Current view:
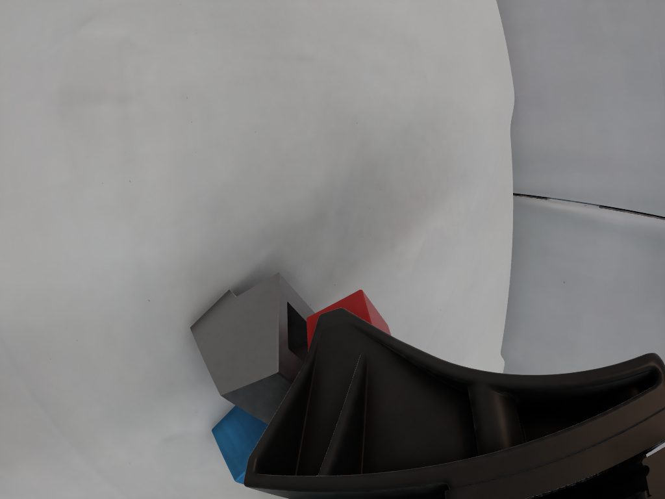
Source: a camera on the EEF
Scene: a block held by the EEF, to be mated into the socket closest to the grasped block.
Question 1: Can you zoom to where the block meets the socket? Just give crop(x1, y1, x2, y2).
crop(210, 250, 430, 470)
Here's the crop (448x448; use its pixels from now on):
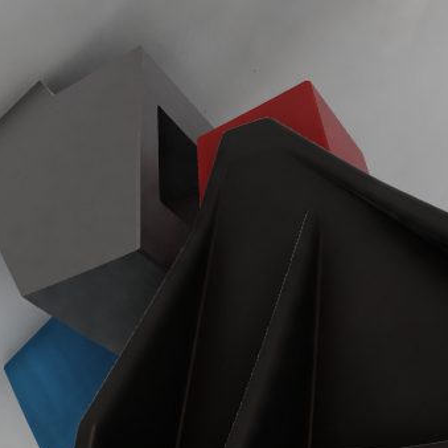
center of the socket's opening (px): (196, 186)
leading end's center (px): (233, 217)
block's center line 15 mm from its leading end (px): (291, 189)
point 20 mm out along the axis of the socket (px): (272, 148)
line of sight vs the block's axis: 68.4 degrees
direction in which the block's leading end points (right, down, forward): [-0.85, 0.50, 0.19]
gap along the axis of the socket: 4.4 mm
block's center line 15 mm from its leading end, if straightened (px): (291, 189)
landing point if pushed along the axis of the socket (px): (217, 224)

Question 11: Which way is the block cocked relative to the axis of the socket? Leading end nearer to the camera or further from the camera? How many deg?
further, 1.3 degrees

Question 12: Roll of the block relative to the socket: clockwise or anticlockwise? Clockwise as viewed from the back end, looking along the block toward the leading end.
clockwise

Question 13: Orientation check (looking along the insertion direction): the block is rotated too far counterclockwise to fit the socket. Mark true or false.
False

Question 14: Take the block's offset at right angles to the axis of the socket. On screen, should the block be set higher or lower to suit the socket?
higher
